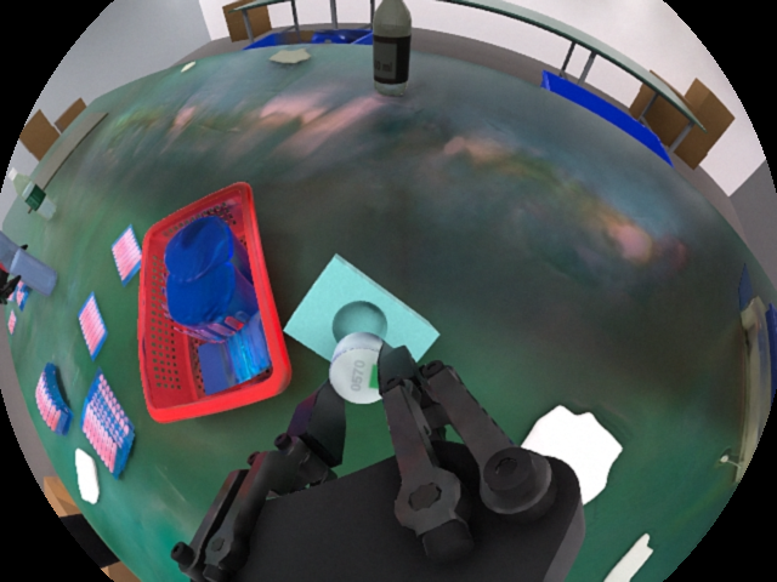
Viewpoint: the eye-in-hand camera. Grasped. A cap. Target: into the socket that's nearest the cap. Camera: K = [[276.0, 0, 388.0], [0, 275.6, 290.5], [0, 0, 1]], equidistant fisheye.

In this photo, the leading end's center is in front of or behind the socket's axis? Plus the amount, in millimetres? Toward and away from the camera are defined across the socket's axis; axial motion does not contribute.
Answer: Behind, 9.3 mm

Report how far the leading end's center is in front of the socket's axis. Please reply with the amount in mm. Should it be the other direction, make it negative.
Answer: -9.3

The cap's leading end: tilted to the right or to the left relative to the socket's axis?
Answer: Right

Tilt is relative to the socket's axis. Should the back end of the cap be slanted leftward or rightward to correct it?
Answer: It should be slanted rightward.

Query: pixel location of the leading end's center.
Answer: (362, 359)

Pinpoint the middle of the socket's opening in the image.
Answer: (359, 327)

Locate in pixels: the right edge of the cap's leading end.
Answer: (392, 355)

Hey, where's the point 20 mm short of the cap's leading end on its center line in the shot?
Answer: (361, 375)

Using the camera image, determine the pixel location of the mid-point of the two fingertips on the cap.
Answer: (362, 361)

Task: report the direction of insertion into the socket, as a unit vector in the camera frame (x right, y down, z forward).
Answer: [-0.16, -0.22, 0.96]

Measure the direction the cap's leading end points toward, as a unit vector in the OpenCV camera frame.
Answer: [-0.05, -0.18, 0.98]

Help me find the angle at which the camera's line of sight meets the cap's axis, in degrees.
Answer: 25°

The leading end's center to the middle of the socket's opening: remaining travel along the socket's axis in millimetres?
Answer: 24.3 mm

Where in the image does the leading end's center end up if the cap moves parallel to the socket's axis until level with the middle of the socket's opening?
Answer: (360, 341)
